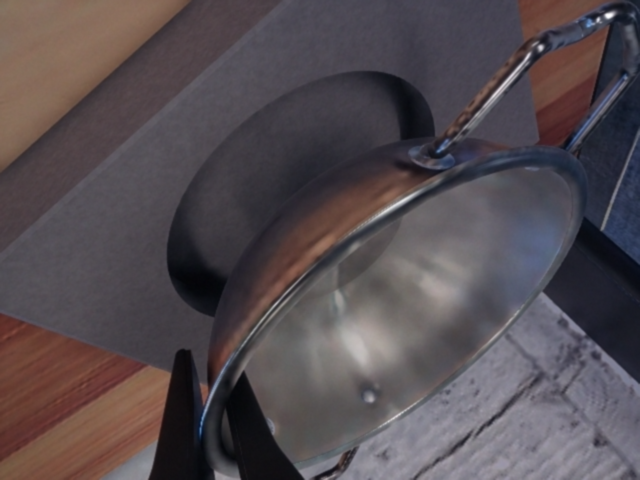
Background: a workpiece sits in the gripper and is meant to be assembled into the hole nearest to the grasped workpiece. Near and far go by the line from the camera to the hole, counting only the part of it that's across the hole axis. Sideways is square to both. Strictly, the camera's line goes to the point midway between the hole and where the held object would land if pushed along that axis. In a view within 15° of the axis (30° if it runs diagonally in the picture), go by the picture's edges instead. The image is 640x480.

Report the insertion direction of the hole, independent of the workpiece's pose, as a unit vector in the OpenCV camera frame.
[-0.54, -0.65, 0.54]
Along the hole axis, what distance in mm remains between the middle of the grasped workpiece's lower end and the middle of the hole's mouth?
15 mm
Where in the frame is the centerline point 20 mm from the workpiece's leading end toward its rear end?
(387,302)
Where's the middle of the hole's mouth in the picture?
(312,210)
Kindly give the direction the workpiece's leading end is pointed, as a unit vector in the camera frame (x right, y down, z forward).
[-0.53, -0.66, 0.54]
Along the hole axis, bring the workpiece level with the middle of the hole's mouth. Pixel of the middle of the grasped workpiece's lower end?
(305,204)
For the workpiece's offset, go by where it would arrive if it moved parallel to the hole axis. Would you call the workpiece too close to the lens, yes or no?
Yes
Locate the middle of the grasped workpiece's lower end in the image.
(338,242)
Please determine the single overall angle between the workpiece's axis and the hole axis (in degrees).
0.9
